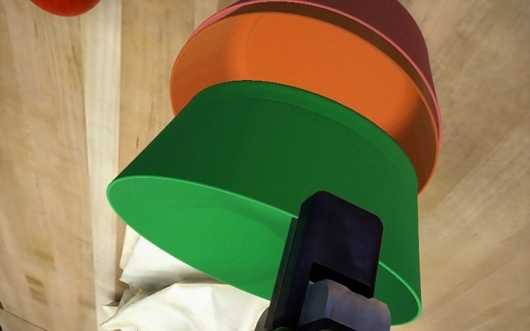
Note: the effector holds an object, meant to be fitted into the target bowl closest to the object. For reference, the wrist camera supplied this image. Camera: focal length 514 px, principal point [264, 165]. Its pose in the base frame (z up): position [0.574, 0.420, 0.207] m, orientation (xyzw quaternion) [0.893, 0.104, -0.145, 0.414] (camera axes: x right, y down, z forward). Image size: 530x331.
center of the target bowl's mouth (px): [295, 135]
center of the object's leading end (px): [298, 154]
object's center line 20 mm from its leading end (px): [281, 197]
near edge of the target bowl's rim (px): [340, 29]
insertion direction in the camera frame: [0.34, -0.71, 0.62]
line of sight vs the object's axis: 63 deg
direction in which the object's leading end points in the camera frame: [0.36, -0.84, 0.41]
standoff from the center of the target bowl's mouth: 1.46 cm
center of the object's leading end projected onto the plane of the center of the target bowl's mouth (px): [309, 131]
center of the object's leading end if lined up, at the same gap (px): [284, 158]
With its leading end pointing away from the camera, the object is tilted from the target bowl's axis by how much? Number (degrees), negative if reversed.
-14
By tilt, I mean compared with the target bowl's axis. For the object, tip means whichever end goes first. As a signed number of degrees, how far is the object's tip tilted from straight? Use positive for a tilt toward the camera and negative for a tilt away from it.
+14°
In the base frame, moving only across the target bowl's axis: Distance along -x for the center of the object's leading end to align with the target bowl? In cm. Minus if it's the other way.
0.57
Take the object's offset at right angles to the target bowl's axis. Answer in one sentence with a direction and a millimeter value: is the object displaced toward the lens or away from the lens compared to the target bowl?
It is displaced 5.9 mm toward the lens.
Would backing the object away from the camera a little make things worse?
No
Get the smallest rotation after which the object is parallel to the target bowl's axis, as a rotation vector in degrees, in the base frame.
[-14, 0, 0]
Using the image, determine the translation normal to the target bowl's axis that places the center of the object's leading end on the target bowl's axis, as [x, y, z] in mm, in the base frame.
[-5.7, -5.0, 0.0]
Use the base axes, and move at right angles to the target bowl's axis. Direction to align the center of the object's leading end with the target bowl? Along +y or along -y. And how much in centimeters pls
0.50 cm -y
